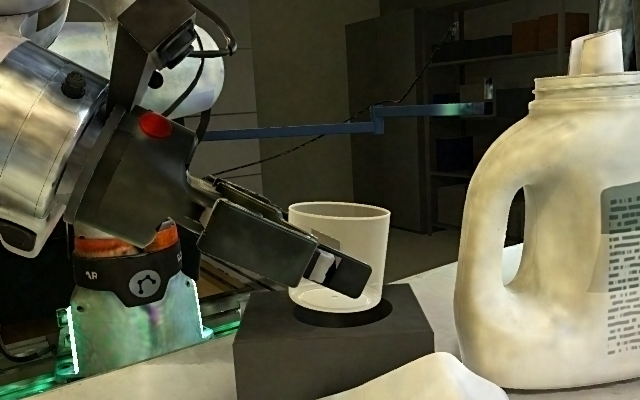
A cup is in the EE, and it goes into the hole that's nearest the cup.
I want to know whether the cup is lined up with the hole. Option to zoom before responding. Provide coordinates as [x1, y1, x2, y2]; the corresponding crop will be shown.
[210, 160, 440, 390]
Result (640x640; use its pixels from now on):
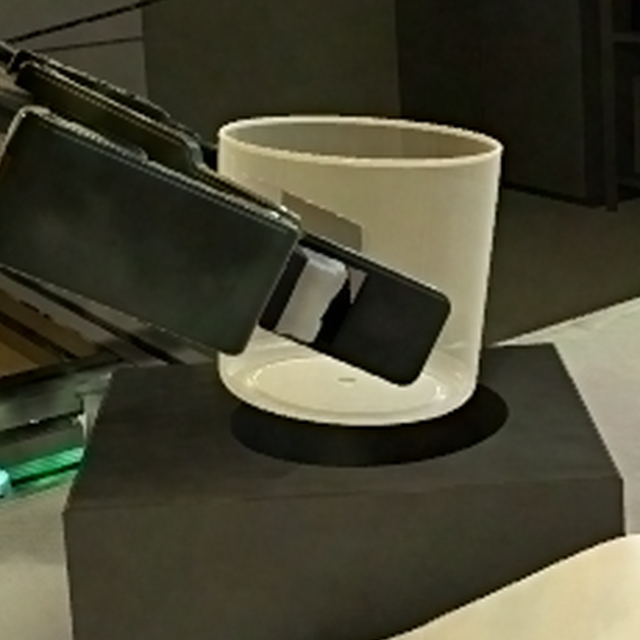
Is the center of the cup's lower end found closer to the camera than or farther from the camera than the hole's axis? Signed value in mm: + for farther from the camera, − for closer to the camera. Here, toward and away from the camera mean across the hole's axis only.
2.2
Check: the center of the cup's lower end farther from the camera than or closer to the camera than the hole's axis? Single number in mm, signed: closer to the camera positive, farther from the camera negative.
-2.2
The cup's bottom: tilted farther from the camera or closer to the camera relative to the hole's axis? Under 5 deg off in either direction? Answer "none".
none
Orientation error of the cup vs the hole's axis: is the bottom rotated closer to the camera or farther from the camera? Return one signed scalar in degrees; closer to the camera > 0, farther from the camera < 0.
2
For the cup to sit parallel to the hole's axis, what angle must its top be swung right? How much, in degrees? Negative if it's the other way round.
-6
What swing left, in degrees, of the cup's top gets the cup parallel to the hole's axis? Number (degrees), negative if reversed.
6
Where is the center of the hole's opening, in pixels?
(368, 414)
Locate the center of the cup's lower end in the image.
(346, 388)
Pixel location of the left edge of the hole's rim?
(229, 421)
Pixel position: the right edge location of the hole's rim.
(507, 406)
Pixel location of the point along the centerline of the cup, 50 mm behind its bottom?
(357, 178)
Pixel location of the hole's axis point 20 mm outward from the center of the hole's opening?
(363, 331)
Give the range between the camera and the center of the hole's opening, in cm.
38.7 cm
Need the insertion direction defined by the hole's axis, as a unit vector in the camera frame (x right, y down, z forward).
[0.06, 0.98, 0.16]
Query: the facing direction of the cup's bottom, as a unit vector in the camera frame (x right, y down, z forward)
[-0.05, 0.99, 0.13]
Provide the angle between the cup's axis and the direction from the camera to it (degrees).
73 deg
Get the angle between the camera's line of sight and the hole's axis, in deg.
70 deg
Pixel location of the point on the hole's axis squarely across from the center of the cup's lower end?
(366, 390)
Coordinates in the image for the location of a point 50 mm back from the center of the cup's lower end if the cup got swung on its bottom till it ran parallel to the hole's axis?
(334, 179)
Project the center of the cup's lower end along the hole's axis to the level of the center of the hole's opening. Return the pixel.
(347, 411)
